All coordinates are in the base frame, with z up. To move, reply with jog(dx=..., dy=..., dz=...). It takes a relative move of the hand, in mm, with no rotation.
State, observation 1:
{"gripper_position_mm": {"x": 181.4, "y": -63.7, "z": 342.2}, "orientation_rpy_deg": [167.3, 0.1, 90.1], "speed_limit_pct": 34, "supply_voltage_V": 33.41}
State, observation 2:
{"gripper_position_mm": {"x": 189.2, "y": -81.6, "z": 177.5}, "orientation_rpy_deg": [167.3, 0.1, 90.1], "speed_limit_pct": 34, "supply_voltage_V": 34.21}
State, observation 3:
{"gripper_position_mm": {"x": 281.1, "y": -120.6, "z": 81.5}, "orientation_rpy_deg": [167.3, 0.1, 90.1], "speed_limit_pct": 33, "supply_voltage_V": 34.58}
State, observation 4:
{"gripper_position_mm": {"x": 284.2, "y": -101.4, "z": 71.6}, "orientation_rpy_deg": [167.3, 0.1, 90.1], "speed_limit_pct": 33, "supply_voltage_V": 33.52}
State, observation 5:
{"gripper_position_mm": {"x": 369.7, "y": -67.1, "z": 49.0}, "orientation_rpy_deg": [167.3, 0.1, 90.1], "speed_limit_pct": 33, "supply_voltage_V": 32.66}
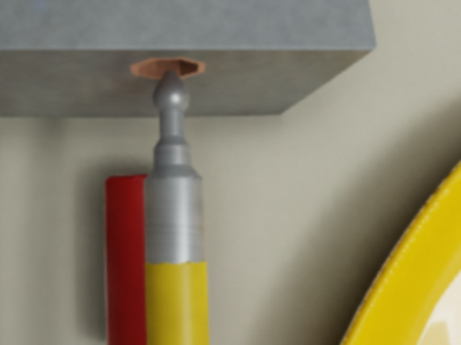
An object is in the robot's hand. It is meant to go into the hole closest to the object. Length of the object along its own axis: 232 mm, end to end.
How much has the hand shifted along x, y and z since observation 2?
{"x": 180.5, "y": 14.5, "z": -128.5}
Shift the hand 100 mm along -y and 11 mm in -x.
jog(dx=-11.0, dy=-100.0, dz=0.0)
